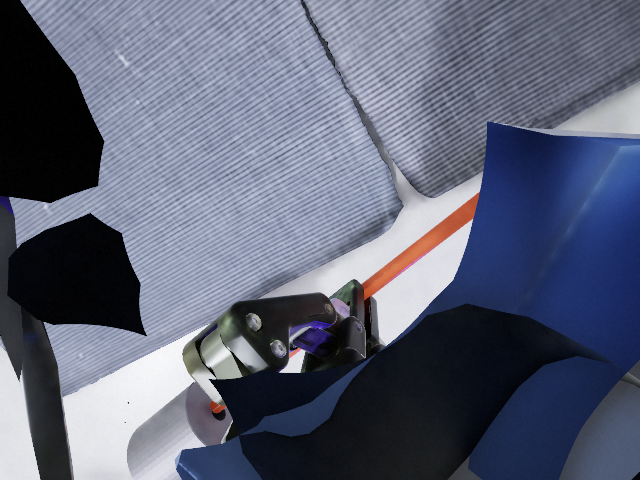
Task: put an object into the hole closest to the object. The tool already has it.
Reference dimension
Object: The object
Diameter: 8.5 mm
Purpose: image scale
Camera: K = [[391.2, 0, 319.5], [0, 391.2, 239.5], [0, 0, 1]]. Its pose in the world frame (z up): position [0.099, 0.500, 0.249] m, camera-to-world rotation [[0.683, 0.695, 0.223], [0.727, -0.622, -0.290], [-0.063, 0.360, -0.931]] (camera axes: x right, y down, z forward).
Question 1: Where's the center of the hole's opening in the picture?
(218, 411)

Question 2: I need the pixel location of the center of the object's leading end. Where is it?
(215, 406)

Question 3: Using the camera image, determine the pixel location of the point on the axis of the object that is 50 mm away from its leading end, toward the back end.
(270, 364)

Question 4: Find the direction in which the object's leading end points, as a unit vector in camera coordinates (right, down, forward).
[-0.73, 0.62, 0.29]

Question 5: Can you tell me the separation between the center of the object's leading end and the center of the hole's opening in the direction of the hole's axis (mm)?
1.5 mm

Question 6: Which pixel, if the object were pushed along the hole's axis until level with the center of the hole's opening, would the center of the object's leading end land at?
(213, 407)

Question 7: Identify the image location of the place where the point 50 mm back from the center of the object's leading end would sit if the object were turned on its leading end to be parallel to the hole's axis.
(270, 364)

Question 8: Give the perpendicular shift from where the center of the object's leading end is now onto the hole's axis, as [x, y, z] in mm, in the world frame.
[4.2, 0.0, 0.0]

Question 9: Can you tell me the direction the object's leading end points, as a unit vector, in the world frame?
[0.00, -1.00, 0.00]

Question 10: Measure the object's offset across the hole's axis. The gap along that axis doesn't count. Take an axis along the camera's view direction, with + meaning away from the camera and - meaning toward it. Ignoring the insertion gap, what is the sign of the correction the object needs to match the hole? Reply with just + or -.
+

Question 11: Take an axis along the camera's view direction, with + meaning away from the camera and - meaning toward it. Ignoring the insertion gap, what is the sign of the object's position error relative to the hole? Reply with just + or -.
-
